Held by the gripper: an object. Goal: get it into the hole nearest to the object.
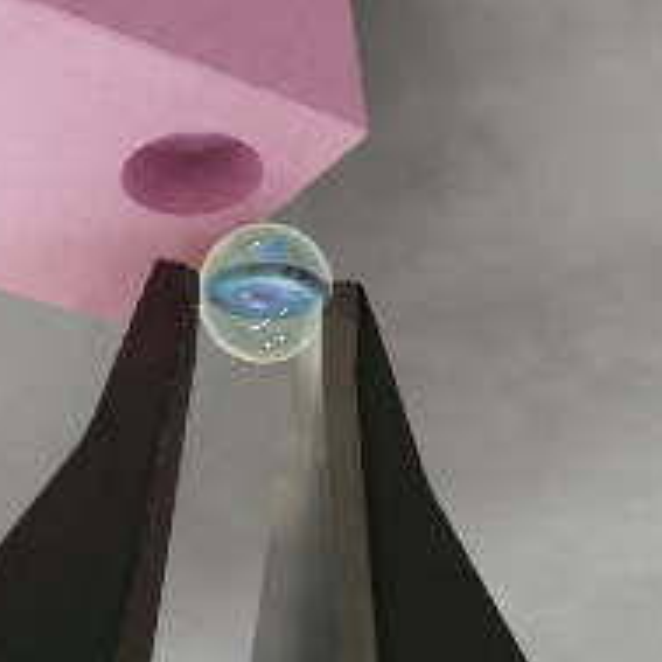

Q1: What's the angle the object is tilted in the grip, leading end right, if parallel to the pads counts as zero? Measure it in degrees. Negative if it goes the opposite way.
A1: -5
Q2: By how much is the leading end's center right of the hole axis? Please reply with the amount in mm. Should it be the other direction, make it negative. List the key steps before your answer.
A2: Leading end at (266, 231), hole at (192, 175)
Gap along the axis ≈ 1.5 mm
Pushed straight in, it lands at (265, 219)
Its miss has a component of 69.6 px right
Scale that way ≈ 9.66 px/mm
Offset = 69.6 / 9.66 = 7.2 mm
Answer: 7.2
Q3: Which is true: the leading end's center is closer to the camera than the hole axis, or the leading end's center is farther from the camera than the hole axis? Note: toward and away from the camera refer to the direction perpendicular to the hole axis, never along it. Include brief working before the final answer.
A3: Leading end at (266, 231), hole at (192, 175)
Gap along the axis ≈ 1.5 mm
Pushed straight in, it lands at (265, 219)
Its miss has a component of 50.2 px farther from the camera
Scale that way ≈ 5.52 px/mm
Offset = 50.2 / 5.52 = 9.1 mm
Answer: Farther
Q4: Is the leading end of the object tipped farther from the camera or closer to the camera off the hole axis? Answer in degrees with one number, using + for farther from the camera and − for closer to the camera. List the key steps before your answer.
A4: Leading end at (266, 231)
10 mm back along its center line: (264, 319)
If it were straight, that would be at (274, 315)
The difference has a component of 3.7 px farther from the camera
At about 5.12 px/mm, that's 3.7 / 5.12 = 0.7 mm
Its tail end leans asin(0.7 / 10) = 4° that way, so its leading end points closer to the camera
Answer: -4
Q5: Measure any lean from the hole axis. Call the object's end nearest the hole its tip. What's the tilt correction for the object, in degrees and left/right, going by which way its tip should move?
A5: 6° left
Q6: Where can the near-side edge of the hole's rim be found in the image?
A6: (188, 132)
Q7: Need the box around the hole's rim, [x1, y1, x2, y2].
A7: [120, 132, 264, 215]
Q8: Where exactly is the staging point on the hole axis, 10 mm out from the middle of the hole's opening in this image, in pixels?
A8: (197, 259)
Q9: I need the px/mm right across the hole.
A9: 9.9
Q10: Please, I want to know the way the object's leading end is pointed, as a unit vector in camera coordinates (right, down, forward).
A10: [-0.01, -0.77, 0.63]
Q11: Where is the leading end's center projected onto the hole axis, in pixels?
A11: (193, 187)
